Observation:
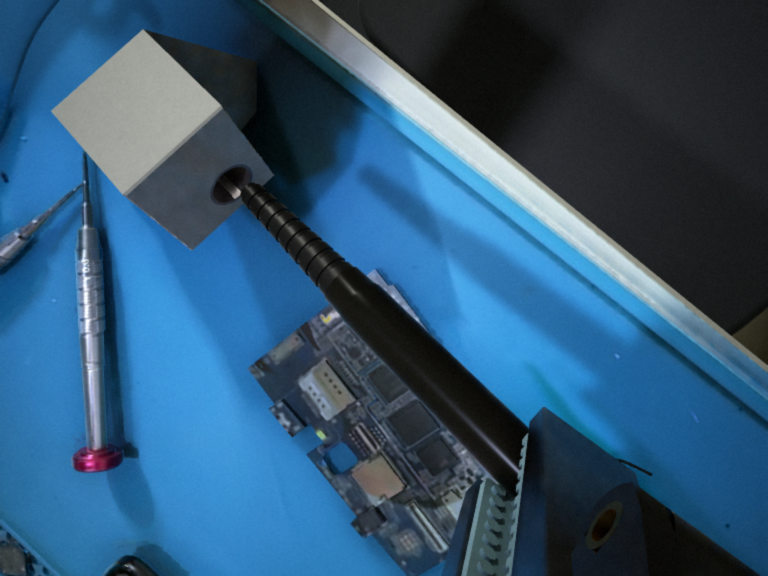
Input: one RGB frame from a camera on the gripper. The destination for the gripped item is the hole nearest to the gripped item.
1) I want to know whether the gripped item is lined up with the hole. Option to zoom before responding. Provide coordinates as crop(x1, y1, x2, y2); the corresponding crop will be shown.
crop(150, 110, 310, 270)
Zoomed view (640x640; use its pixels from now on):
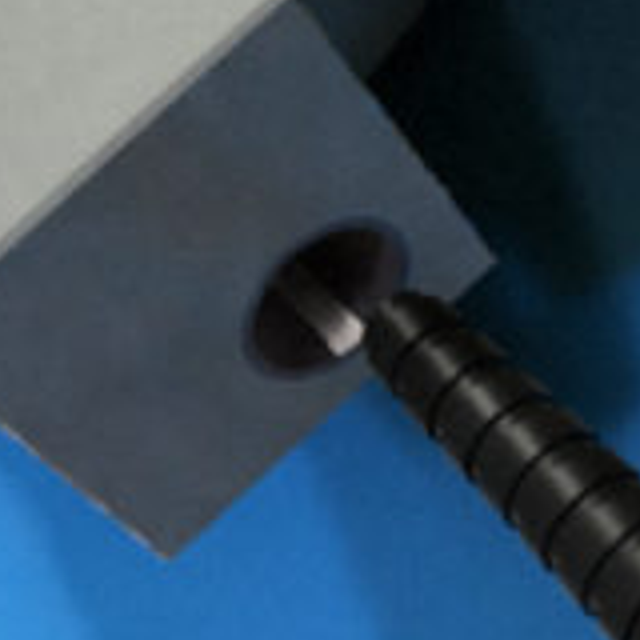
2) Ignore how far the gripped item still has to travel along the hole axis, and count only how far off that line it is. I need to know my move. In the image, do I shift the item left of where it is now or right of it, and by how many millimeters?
Left of it, 2 mm
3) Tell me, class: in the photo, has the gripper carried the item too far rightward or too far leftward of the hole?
It has carried it too far rightward.
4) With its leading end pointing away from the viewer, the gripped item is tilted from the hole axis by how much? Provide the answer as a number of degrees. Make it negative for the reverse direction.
-4
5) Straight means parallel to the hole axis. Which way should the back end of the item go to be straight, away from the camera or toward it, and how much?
Toward the camera, 4 degrees.
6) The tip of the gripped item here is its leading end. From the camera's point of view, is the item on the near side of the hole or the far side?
The near side.
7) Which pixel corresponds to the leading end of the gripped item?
(392, 320)
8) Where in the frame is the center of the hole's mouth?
(326, 299)
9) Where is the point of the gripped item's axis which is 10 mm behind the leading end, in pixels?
(491, 419)
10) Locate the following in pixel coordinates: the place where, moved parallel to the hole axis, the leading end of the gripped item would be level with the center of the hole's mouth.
(333, 260)
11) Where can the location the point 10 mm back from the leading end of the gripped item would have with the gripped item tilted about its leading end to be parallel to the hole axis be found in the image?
(485, 416)
